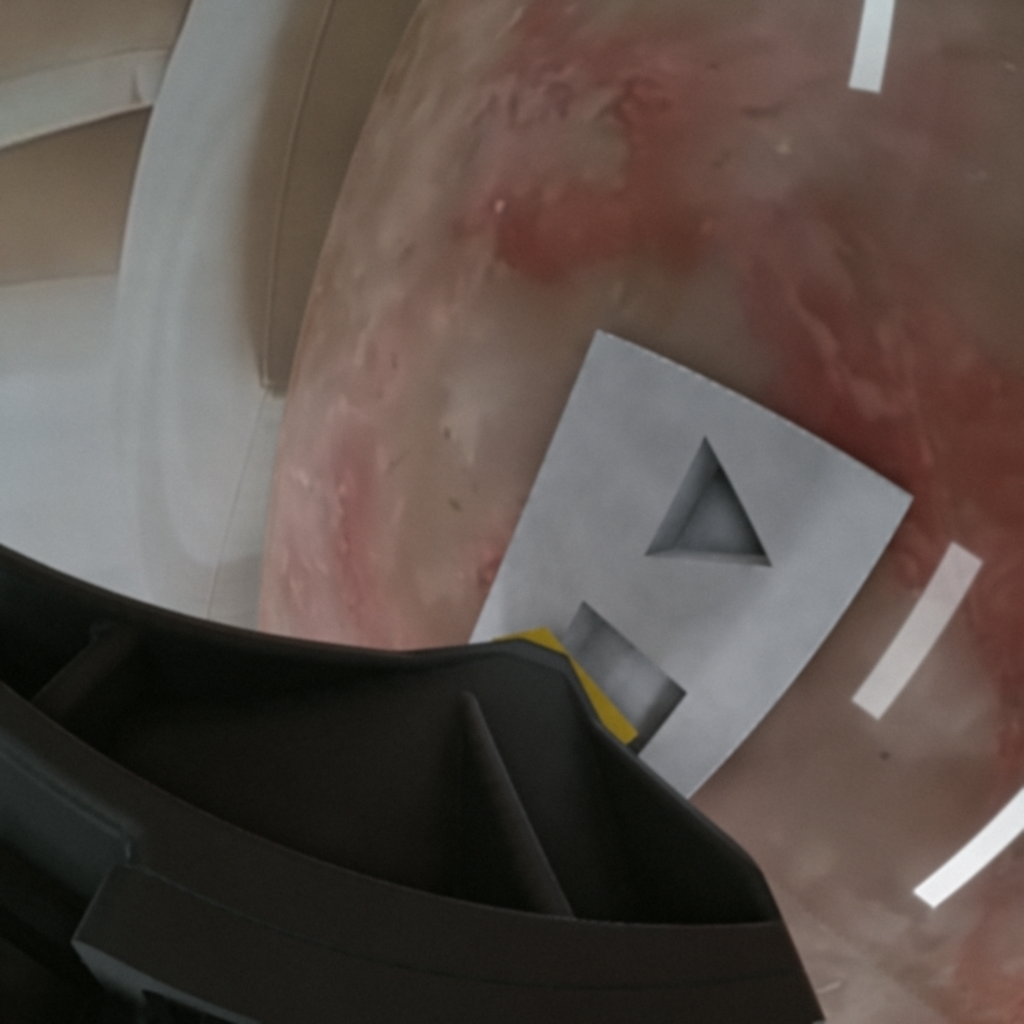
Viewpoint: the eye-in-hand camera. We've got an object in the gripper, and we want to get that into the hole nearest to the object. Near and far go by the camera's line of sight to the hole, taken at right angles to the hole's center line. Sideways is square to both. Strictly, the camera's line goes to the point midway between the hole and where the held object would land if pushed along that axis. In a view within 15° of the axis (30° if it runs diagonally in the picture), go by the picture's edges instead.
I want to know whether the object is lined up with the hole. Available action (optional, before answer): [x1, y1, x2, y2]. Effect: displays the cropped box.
[450, 530, 810, 890]
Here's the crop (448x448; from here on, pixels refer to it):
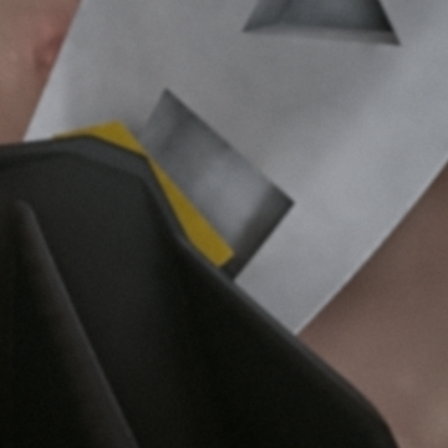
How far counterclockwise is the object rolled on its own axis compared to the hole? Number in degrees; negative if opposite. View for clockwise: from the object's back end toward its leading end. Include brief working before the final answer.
Across its leading end, its midline runs from (70, 173) to (175, 302)
Matched to the hole, that would run from (65, 181) to (183, 295)
So it's rolled about 8° clockwise
So: -8
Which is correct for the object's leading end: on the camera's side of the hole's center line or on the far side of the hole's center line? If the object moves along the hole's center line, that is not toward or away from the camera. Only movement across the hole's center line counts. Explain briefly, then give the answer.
Leading end at (121, 237), hole at (187, 204)
Gap along the axis ≈ 13.4 mm
Pushed straight in, it lands at (166, 215)
Its miss has a component of 23.6 px away from the camera
Scale that way ≈ 3.76 px/mm
Offset = 23.6 / 3.76 = 6.3 mm
So: far side
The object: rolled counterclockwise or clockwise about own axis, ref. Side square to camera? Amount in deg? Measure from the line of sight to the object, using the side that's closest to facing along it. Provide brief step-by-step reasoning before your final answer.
Across its leading end, its midline runs from (70, 173) to (175, 302)
Square to the camera, that would run from (83, 163) to (161, 311)
So it's rolled about 14° counterclockwise
So: counterclockwise, 14°
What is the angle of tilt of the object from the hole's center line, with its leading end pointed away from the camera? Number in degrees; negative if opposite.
11
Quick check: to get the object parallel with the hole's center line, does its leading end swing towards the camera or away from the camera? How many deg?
towards, 11°
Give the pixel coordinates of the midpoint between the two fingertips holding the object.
(66, 221)
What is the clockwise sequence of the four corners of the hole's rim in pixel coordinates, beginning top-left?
(165, 86), (295, 202), (207, 312), (102, 203)
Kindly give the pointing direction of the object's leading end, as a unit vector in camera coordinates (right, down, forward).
[0.59, 0.06, 0.80]
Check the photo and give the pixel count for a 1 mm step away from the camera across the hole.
3.9
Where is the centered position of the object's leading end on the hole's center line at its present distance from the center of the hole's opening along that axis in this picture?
(143, 227)
